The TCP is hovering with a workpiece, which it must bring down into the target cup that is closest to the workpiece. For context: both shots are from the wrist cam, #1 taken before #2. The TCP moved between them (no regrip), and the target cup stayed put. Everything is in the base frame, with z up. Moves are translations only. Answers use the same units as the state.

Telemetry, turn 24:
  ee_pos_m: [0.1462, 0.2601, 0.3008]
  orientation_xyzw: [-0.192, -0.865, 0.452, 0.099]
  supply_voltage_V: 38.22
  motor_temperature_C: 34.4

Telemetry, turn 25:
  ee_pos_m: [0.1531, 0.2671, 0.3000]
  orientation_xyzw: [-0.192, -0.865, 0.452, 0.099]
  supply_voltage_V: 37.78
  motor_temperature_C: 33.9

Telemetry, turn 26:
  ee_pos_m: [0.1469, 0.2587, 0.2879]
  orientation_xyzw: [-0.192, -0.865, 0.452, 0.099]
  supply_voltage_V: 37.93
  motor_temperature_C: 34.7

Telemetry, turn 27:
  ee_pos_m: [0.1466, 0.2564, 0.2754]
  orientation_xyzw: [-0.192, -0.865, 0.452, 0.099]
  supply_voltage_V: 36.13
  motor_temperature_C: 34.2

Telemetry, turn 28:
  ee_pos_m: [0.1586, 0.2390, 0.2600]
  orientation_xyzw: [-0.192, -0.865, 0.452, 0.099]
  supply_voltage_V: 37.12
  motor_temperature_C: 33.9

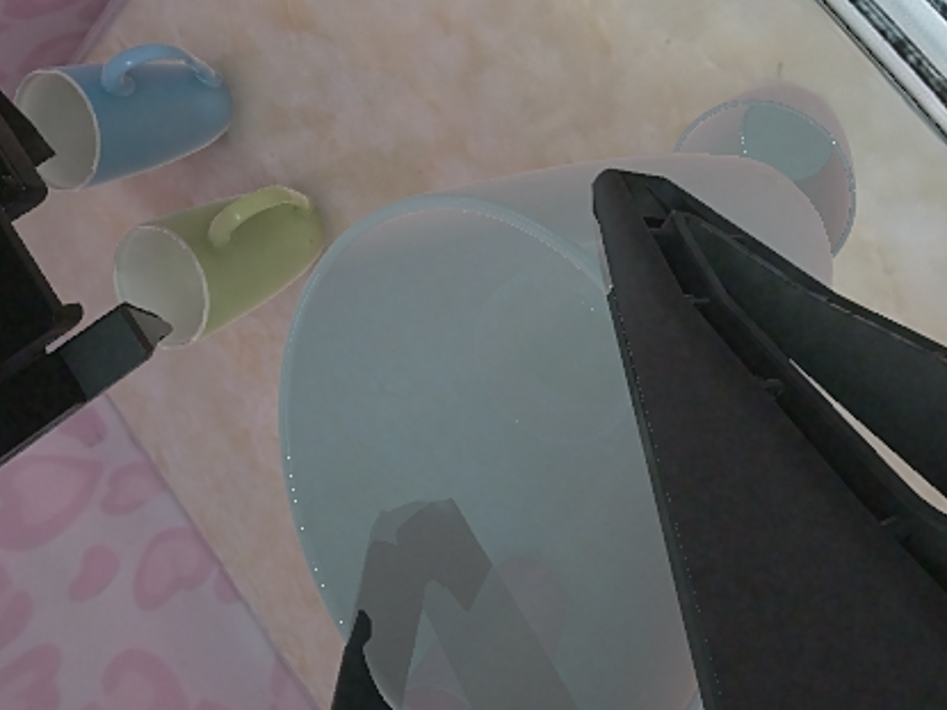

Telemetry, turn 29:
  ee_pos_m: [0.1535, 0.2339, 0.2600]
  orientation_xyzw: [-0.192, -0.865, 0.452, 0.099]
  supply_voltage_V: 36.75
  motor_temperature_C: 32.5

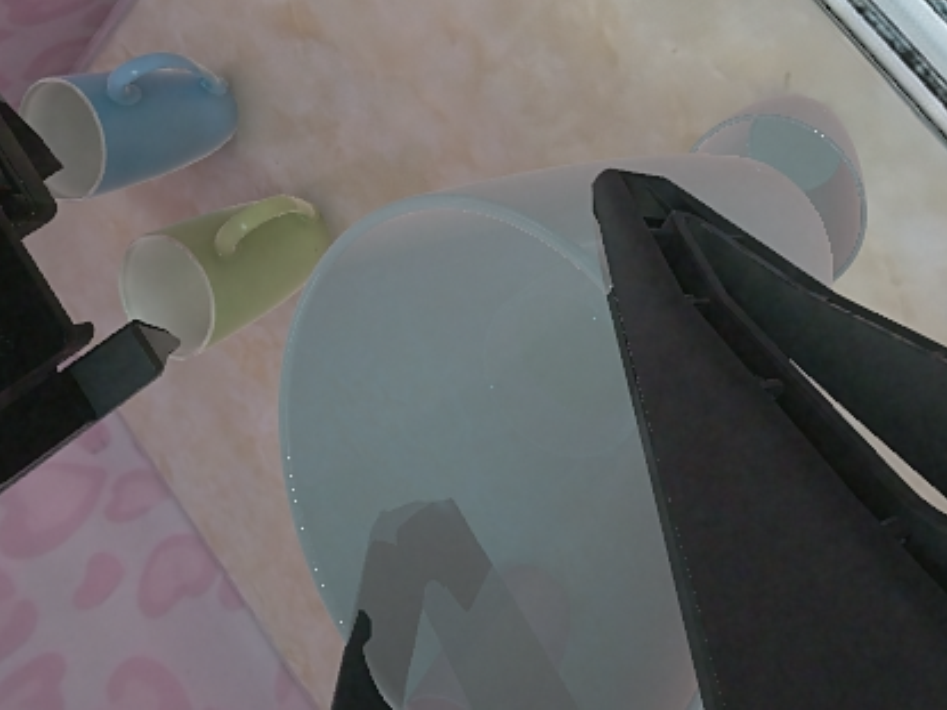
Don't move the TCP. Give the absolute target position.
[0.1535, 0.2339, 0.2600]
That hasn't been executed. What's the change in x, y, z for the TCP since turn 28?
[-0.0051, -0.0051, 0.0000]
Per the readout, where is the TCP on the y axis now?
0.2339 m
